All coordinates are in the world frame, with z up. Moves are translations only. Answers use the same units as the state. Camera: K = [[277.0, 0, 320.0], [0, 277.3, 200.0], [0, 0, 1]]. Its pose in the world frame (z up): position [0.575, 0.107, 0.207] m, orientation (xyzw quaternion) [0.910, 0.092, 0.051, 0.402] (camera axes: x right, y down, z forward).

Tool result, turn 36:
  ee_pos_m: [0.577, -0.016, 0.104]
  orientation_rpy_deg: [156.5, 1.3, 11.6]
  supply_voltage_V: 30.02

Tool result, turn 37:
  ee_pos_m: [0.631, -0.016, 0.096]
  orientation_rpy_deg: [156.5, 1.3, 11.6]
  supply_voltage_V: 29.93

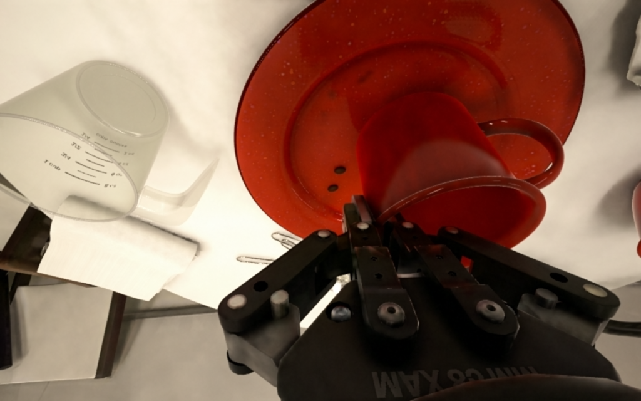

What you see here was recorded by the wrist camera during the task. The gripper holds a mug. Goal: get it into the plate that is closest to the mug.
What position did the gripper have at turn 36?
[0.577, -0.016, 0.104]
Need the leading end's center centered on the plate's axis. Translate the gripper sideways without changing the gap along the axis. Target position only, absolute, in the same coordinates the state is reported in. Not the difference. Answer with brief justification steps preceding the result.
Now at [0.631, -0.016, 0.096]
Move by [0.002, -0.022, 0.000]
x: 0.631 + 0.002 = 0.633
y: -0.016 - 0.022 = -0.038
z: 0.096 + 0.000 = 0.096
Answer: [0.633, -0.038, 0.096]
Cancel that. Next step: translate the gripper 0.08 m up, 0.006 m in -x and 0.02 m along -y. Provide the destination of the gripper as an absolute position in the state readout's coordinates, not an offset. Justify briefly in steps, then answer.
Now at [0.631, -0.016, 0.096]
Move by [-0.006, -0.020, 0.080]
x: 0.631 - 0.006 = 0.625
y: -0.016 - 0.020 = -0.036
z: 0.096 + 0.080 = 0.176
Answer: [0.625, -0.036, 0.176]
